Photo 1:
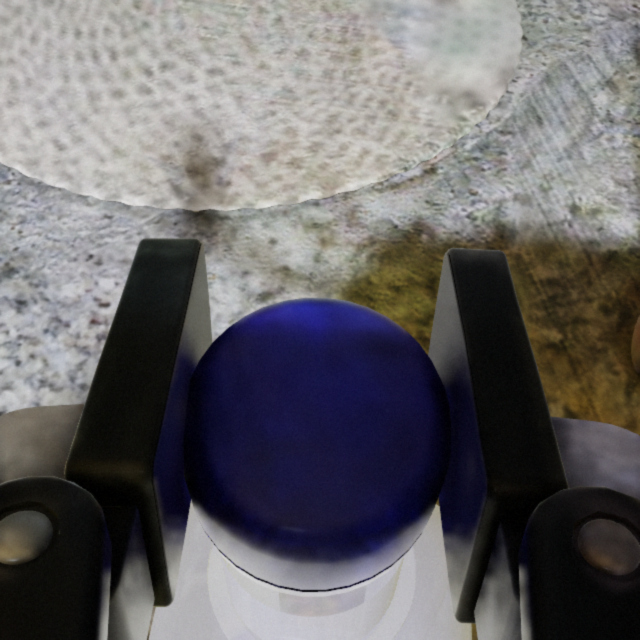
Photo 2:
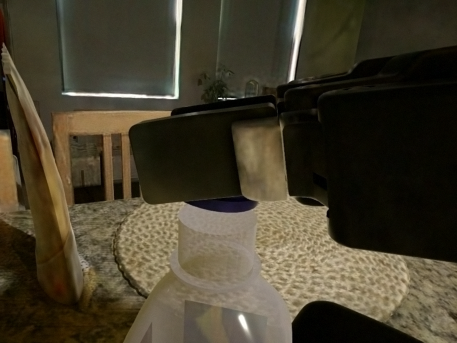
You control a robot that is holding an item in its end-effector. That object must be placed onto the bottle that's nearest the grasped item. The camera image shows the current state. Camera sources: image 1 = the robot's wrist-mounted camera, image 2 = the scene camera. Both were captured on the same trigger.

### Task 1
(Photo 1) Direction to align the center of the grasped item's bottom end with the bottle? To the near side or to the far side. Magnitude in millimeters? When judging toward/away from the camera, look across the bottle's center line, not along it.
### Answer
near side, 2.5 mm

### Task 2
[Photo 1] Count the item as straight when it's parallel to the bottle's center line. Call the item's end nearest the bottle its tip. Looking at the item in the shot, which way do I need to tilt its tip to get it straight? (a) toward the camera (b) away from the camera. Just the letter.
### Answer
a

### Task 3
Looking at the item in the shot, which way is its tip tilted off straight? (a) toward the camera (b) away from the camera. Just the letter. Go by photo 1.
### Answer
b

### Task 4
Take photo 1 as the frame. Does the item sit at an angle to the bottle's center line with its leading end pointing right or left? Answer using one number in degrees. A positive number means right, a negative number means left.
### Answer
+0.1
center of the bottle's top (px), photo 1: [312, 516]
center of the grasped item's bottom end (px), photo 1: [314, 470]
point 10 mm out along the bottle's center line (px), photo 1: [313, 483]
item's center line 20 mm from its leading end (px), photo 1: [315, 408]
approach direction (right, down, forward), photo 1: [-0.02, 0.61, 0.79]
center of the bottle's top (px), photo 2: [218, 215]
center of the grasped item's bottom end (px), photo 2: [212, 190]
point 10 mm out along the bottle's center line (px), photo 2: [220, 186]
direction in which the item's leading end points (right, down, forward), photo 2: [-0.22, 0.92, 0.32]
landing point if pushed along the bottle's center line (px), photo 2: [210, 214]
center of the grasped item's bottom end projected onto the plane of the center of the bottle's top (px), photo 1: [313, 498]

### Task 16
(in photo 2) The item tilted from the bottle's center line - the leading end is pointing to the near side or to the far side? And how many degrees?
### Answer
far side, 1.2°

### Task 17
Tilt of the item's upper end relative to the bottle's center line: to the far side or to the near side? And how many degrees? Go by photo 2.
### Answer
near side, 1.2°

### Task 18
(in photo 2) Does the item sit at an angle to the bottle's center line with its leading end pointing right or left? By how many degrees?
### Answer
left, 7.9°

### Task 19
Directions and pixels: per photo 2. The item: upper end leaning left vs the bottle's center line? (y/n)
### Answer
no
